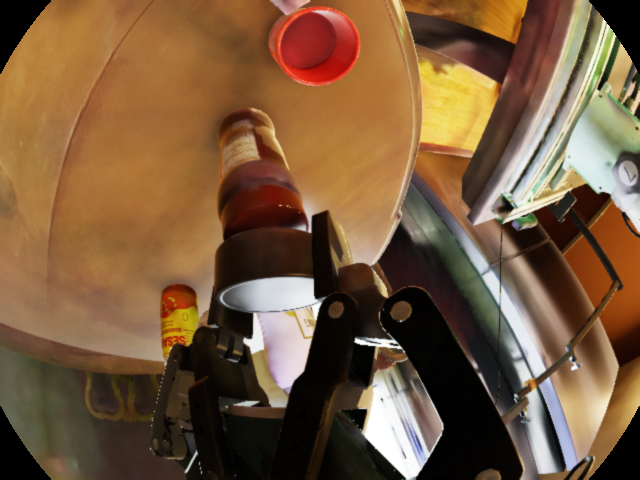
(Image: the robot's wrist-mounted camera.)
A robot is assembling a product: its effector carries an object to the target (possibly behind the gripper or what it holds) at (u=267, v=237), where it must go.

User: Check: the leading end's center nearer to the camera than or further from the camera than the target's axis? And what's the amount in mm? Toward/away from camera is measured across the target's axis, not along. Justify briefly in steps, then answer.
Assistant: Leading end at (272, 257), target at (267, 237)
Gap along the axis ≈ 12.0 mm
Pushed straight on, it lands at (267, 236)
Its miss has a component of 0.6 px nearer to the camera
Scale that way ≈ 1.35 px/mm
Offset = 0.6 / 1.35 = 0.4 mm
Final answer: Nearer, 0.4 mm
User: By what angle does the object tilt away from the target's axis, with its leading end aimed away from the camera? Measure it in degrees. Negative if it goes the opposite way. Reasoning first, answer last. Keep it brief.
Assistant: If it were straight, the object would be seen about 56° from end-on
It's seen about 64° from end-on
Its back end leans 64 - 56 = 8° further from the camera, so its leading end points nearer to the camera
Final answer: -8
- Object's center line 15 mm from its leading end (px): (275, 290)
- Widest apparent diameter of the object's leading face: 115 px
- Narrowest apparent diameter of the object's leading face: 52 px
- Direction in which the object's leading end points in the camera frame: [-0.15, -0.86, 0.48]
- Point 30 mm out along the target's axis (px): (282, 294)
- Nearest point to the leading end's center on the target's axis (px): (273, 257)
